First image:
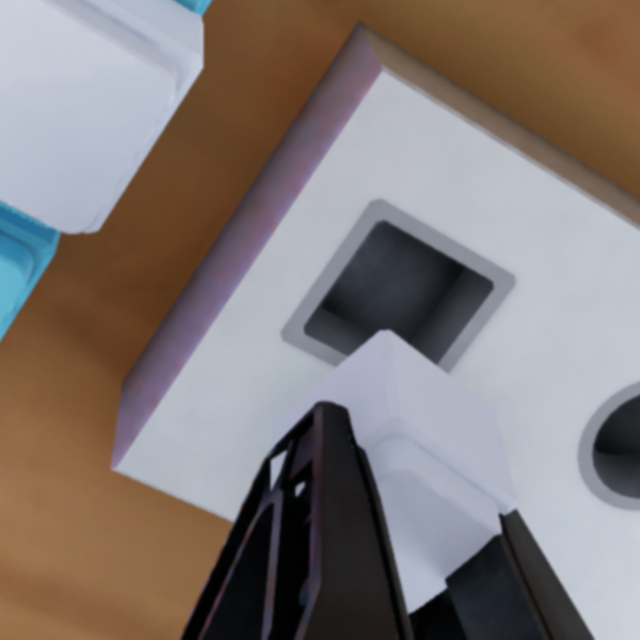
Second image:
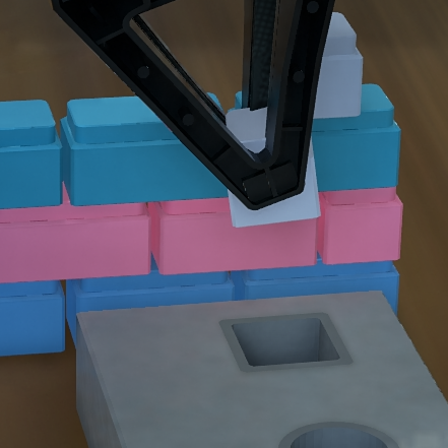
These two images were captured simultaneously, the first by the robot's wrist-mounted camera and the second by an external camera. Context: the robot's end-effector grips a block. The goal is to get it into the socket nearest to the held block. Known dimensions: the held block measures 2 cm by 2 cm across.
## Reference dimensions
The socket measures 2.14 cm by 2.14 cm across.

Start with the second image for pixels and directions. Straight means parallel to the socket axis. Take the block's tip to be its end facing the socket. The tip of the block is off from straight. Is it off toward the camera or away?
away
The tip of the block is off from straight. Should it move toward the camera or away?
toward
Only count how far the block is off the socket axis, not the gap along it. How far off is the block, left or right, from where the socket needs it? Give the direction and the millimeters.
3.5 mm left
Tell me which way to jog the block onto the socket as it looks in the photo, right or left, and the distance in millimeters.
Right, 3.5 millimeters
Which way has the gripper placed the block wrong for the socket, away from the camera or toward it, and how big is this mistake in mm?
Away from the camera, 6.3 mm.
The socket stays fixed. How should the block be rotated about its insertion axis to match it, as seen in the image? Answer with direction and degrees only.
counterclockwise 10.4 degrees
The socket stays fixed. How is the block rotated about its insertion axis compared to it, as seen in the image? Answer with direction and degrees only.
clockwise 10.4 degrees
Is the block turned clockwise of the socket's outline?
Yes.
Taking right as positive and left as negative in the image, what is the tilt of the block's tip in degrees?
8.3°
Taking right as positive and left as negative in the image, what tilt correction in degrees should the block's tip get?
-8.3°
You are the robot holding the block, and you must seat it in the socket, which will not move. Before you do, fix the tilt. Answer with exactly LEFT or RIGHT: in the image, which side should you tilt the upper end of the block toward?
RIGHT
